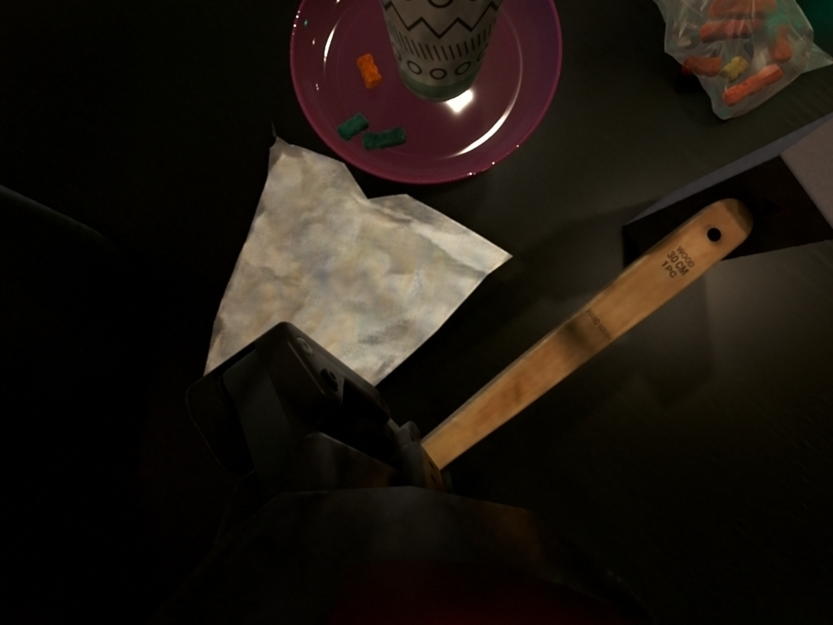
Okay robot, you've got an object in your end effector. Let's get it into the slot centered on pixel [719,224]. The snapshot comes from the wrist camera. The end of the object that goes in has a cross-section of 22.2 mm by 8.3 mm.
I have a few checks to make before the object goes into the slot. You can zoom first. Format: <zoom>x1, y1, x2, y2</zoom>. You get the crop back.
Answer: <zoom>533, 50, 833, 350</zoom>
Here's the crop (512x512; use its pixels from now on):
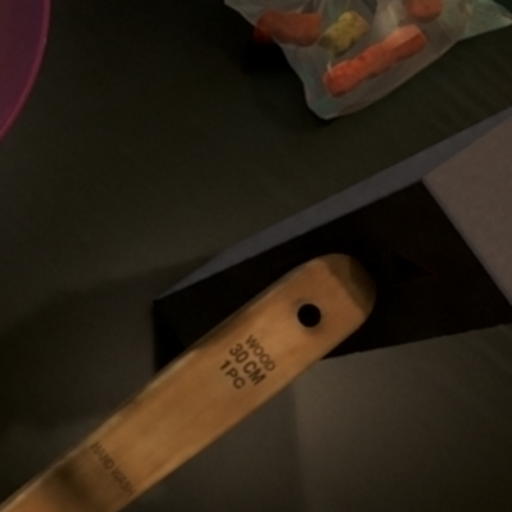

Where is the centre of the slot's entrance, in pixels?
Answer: (318, 297)

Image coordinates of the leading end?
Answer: (355, 273)

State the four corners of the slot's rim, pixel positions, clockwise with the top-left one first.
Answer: (276, 267), (310, 254), (364, 329), (326, 338)

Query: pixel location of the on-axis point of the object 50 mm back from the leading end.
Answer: (221, 380)

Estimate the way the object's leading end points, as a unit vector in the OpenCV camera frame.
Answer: [0.80, -0.60, 0.09]

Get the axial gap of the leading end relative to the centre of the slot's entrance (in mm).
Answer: 3 mm

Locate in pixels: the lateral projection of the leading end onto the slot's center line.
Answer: (309, 304)

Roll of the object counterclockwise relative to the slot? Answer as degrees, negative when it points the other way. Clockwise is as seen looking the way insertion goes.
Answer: +1

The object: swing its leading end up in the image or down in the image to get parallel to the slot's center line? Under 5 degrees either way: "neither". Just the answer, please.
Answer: neither

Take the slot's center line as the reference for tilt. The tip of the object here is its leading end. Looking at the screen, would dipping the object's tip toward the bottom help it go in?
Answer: Yes

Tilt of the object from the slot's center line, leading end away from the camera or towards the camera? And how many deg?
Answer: away, 4 degrees

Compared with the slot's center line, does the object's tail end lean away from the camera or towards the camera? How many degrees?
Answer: towards, 4 degrees

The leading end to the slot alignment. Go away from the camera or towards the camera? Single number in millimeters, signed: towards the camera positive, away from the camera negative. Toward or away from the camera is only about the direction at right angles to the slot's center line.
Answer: -20

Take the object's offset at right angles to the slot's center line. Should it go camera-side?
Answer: No.
